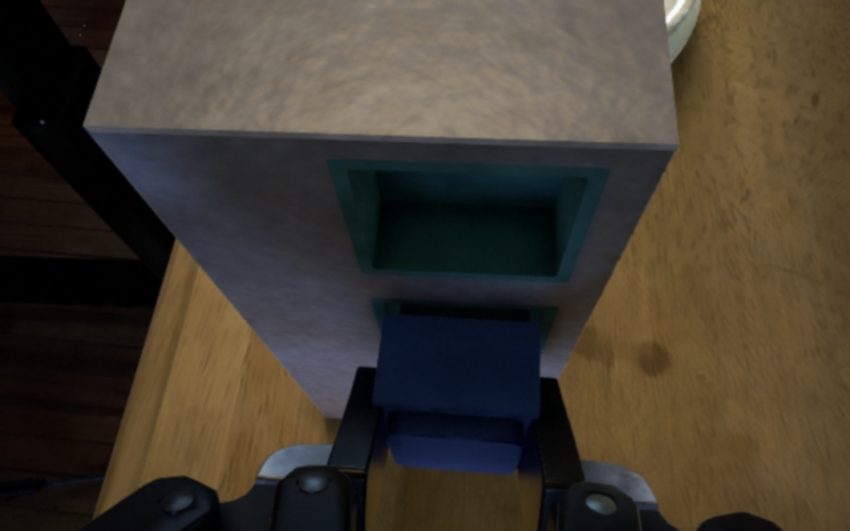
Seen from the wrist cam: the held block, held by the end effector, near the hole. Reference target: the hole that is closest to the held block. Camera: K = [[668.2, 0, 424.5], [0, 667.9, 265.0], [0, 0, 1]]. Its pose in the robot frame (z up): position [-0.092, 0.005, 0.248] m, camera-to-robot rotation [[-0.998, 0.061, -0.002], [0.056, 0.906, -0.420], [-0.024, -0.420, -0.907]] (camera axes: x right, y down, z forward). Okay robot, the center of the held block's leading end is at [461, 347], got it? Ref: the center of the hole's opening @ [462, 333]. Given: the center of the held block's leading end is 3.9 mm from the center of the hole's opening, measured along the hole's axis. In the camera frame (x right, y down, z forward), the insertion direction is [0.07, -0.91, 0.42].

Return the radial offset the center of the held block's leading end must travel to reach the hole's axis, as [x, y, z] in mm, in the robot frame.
[-0.1, 0.0, -1.6]
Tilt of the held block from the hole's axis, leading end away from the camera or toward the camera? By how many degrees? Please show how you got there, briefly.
If it were straight, the held block would be seen about 72° from end-on
It's seen about 67° from end-on
Its rear end leans 72 - 67 = 5° toward the camera, so its leading end points away from the camera
Answer: away, 5 deg
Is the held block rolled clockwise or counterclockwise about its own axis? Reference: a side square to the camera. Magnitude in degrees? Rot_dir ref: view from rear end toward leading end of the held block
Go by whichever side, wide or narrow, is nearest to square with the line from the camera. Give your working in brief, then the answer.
Across its leading end, its midline runs from [390, 343] to [533, 352]
Square to the camera, that would run from [390, 342] to [533, 353]
So it's rolled about 2° counterclockwise
Answer: counterclockwise, 2 deg
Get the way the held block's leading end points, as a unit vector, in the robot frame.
[-0.14, -0.99, -0.08]
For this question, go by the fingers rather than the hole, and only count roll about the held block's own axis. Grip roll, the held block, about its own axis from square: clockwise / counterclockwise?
counterclockwise
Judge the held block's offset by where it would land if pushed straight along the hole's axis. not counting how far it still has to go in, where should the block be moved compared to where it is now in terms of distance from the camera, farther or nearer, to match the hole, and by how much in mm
farther, 1.6 mm
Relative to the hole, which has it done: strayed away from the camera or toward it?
toward
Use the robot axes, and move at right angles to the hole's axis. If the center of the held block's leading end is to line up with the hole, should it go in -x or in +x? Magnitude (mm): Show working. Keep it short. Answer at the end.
Move right ≈ 0.1 mm, along [-0.99, 0.13, 0.01]
Move away from the camera ≈ 1.6 mm, along [-0.01, 0.00, -1.00]
x: 0.1 × -0.99 + 1.6 × -0.01 = -0.1 mm
Answer: -x, 0.1 mm
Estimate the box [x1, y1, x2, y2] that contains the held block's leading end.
[383, 312, 540, 377]
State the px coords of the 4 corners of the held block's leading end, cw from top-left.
[383, 312], [540, 322], [527, 377], [396, 368]
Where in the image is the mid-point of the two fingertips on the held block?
[454, 411]
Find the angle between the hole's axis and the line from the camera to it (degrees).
71 deg
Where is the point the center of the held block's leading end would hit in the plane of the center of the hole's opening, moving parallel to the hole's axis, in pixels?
[462, 330]
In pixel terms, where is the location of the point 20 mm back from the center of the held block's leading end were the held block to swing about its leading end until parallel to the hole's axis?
[456, 439]
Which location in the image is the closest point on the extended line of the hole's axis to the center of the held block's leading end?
[461, 349]
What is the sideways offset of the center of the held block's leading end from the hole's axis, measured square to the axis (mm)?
1.6 mm
